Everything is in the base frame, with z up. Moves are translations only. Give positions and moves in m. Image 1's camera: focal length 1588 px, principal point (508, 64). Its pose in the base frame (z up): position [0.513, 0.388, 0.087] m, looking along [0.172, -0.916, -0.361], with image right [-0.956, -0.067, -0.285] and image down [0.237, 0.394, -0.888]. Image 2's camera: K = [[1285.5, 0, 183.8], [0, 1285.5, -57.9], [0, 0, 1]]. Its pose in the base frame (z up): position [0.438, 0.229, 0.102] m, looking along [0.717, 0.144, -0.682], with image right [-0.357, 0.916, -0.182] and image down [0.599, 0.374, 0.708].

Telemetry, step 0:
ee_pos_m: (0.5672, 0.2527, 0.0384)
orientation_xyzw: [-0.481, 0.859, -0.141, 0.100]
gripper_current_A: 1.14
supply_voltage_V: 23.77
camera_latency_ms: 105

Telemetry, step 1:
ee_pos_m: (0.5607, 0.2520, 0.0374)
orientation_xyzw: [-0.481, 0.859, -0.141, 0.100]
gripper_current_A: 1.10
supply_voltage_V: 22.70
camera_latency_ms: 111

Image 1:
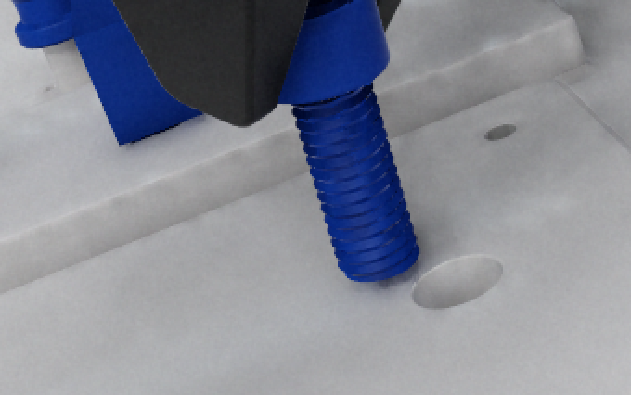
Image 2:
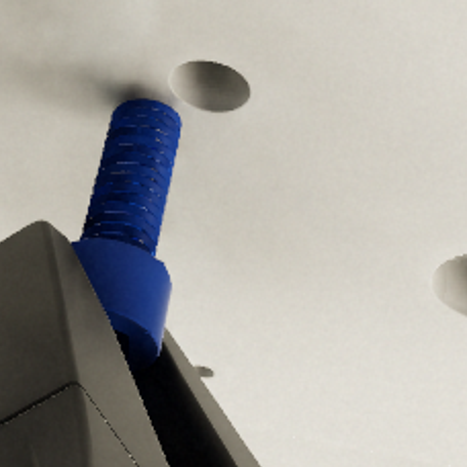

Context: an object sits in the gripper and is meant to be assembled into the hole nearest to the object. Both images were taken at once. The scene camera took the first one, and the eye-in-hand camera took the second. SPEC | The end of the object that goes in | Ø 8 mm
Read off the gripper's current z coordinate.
0.0374 m
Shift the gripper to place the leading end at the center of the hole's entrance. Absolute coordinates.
(0.5529, 0.2562, 0.0358)
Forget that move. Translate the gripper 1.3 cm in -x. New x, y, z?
(0.5477, 0.2520, 0.0374)
